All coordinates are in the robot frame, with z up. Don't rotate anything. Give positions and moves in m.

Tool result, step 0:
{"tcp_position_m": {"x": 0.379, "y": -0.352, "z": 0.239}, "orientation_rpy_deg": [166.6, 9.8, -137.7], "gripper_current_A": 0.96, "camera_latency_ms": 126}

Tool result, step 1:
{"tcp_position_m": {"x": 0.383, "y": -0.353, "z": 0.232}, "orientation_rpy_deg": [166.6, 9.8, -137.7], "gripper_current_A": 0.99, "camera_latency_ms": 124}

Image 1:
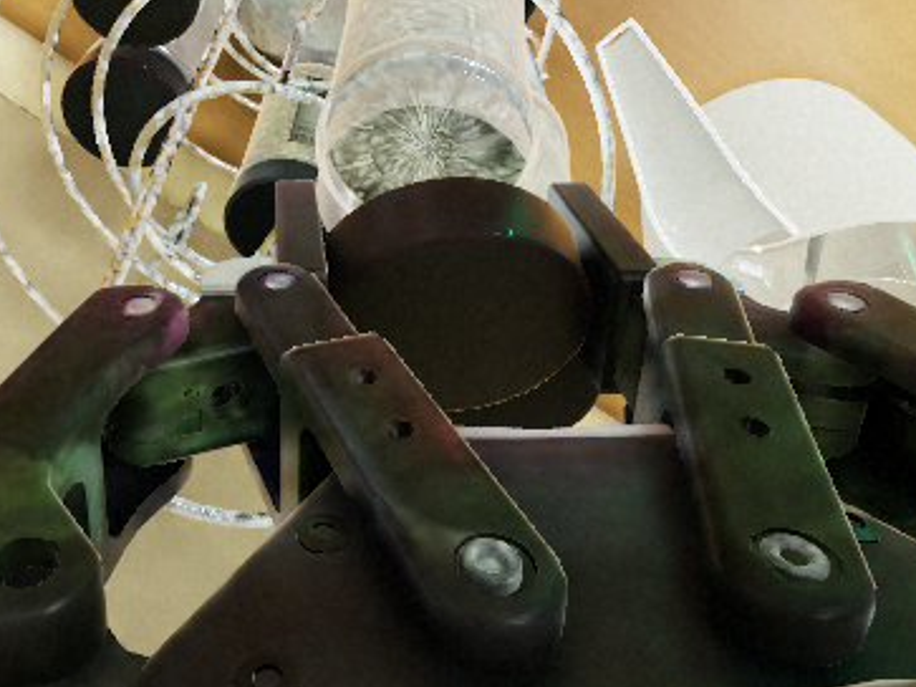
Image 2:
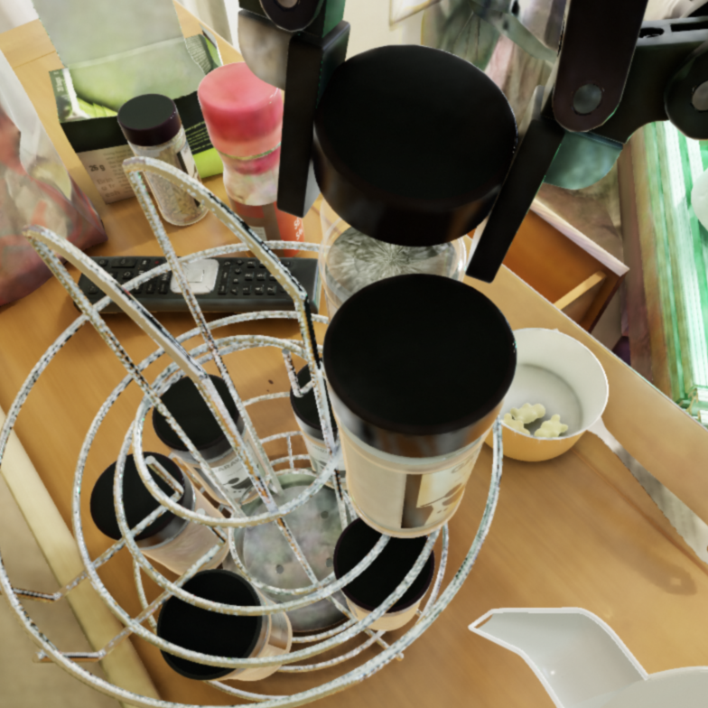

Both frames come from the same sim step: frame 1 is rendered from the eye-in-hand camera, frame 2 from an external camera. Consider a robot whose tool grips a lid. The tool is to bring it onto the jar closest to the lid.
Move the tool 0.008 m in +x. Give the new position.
{"x": 0.391, "y": -0.353, "z": 0.232}
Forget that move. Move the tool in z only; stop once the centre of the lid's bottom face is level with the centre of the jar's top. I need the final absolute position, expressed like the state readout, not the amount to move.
{"x": 0.383, "y": -0.353, "z": 0.201}
